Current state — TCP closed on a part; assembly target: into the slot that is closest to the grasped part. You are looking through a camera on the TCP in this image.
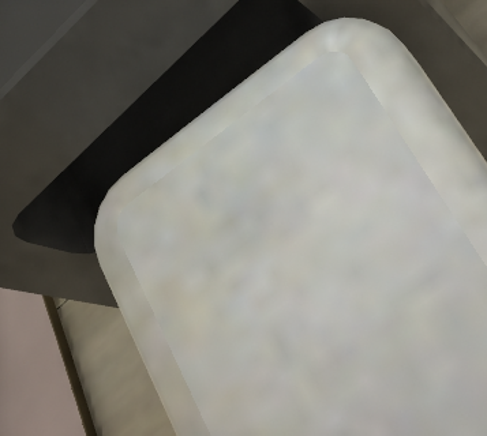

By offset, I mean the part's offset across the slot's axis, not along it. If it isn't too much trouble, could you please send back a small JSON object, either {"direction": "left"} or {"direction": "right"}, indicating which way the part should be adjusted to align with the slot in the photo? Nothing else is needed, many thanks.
{"direction": "left"}

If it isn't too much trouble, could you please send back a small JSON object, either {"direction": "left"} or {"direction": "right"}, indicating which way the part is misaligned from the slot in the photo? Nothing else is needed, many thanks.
{"direction": "right"}

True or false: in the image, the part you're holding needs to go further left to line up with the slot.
True

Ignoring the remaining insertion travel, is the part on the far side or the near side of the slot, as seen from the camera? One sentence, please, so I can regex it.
It is on the near side.

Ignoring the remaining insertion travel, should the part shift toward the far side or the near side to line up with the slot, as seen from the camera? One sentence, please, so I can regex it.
It should shift toward the far side.

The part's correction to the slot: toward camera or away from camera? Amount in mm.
Away from camera, 2.2 mm.

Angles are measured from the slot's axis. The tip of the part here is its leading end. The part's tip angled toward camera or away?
toward

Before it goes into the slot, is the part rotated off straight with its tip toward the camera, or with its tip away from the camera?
It's rotated with its tip toward the camera.

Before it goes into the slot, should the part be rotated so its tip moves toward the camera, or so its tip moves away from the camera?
It should be rotated so its tip moves away from the camera.

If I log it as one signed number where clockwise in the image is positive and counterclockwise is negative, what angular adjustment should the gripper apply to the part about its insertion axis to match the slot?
-5°
